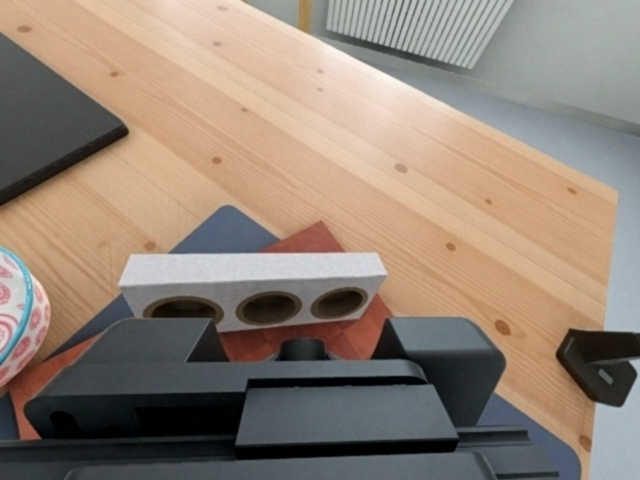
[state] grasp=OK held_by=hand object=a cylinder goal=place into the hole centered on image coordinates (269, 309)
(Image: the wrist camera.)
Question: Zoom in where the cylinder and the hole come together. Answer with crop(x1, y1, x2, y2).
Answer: crop(200, 180, 400, 380)
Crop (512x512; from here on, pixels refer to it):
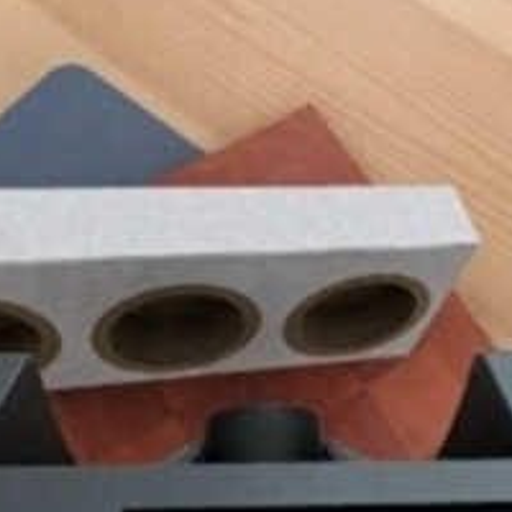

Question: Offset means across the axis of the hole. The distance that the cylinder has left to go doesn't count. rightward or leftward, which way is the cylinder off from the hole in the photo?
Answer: rightward

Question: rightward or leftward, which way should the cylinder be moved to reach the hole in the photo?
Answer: leftward

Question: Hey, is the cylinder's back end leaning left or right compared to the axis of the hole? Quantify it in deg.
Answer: Left, 10°

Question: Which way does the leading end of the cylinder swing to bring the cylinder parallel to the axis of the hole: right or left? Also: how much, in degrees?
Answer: Left, 10°

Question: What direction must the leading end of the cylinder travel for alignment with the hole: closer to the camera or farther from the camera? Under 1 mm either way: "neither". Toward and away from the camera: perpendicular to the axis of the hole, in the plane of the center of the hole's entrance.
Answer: Closer

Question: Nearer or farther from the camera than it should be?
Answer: farther

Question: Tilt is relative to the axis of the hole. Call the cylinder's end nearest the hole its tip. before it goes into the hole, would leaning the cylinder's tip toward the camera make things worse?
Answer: yes

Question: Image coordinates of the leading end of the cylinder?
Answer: (264,421)

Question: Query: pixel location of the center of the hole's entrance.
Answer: (178,332)

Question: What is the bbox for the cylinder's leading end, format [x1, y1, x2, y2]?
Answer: [204, 403, 322, 437]

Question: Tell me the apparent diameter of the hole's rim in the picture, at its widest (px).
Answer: 139 px

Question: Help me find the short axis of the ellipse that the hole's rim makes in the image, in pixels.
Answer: 69 px

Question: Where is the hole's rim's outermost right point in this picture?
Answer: (245,320)

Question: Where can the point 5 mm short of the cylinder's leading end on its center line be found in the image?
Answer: (263,443)

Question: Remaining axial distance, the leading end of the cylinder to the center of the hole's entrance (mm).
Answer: 23 mm

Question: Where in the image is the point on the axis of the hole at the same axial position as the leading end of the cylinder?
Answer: (185,422)

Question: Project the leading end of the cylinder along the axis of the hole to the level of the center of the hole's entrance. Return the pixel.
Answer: (250,337)

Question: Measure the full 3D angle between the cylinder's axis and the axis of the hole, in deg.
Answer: 12°
